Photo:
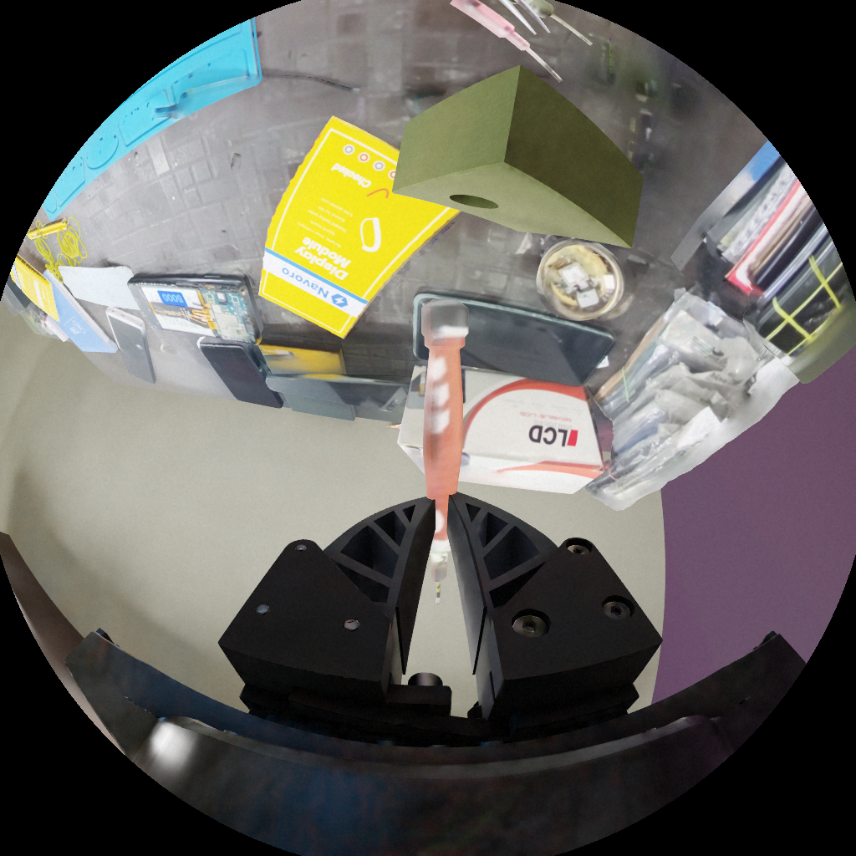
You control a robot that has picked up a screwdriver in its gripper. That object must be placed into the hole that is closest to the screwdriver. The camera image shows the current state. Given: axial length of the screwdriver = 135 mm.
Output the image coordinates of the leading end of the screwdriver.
(445, 299)
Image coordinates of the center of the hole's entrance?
(474, 201)
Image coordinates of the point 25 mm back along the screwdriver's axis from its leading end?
(444, 375)
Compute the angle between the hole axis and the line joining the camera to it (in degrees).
77
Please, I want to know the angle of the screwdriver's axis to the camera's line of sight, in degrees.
84
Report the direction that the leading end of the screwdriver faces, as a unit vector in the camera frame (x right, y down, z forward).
[0.01, -0.95, -0.32]
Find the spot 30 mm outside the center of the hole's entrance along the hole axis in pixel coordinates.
(457, 287)
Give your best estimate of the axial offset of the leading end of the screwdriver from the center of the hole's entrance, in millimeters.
34.7
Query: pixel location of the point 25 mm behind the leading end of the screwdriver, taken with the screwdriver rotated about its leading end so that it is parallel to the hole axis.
(432, 371)
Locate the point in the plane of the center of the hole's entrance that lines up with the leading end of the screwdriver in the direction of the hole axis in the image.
(464, 197)
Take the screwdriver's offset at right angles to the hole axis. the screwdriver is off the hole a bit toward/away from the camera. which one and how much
toward, 3.6 mm
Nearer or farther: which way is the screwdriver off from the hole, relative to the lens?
Nearer
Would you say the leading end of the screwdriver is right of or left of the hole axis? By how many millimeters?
3.2 mm left
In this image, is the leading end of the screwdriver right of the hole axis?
no
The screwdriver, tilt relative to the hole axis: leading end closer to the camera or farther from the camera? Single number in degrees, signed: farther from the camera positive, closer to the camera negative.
11
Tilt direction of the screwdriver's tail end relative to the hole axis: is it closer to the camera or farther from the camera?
closer
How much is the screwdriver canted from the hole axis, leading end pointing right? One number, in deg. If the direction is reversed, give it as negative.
-10
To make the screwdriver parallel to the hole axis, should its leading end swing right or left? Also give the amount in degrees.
10 degrees right
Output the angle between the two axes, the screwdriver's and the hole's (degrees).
14
